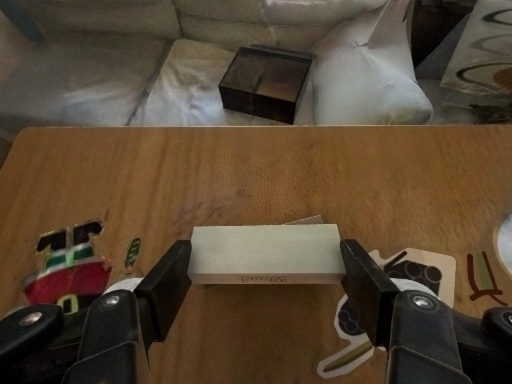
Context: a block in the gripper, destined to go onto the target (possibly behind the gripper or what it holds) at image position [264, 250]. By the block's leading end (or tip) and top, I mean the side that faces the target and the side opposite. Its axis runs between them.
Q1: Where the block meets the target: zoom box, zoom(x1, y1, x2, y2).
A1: zoom(150, 144, 390, 384)
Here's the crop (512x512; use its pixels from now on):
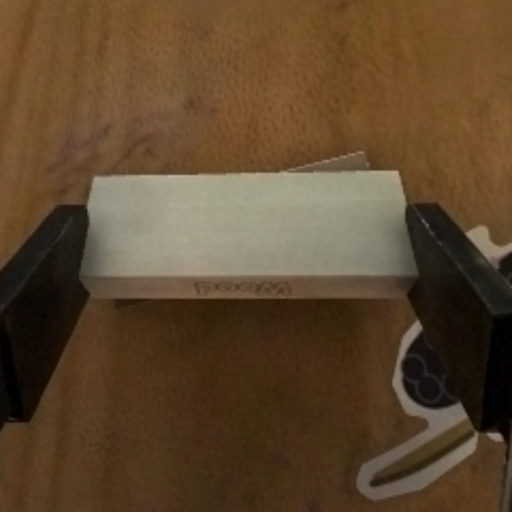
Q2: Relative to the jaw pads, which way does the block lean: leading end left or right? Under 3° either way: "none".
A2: none
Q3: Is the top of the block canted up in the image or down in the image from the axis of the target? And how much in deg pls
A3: 20° up
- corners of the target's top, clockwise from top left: (99, 216), (364, 149), (396, 239), (113, 312)
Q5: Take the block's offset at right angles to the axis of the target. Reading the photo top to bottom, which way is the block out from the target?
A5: Toward the bottom
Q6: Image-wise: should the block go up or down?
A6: Up
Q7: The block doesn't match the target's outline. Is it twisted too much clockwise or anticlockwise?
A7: clockwise
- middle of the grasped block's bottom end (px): (245, 246)
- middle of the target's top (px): (244, 227)
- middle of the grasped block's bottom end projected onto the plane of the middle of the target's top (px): (245, 247)
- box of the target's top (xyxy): [99, 149, 396, 312]
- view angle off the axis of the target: 5°
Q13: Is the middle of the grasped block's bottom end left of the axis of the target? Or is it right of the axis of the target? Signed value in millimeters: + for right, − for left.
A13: 0
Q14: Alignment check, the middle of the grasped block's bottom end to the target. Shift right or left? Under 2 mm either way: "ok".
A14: ok
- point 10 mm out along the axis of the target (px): (244, 223)
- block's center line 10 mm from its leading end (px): (243, 229)
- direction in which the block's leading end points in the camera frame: [0.06, 0.64, 0.77]
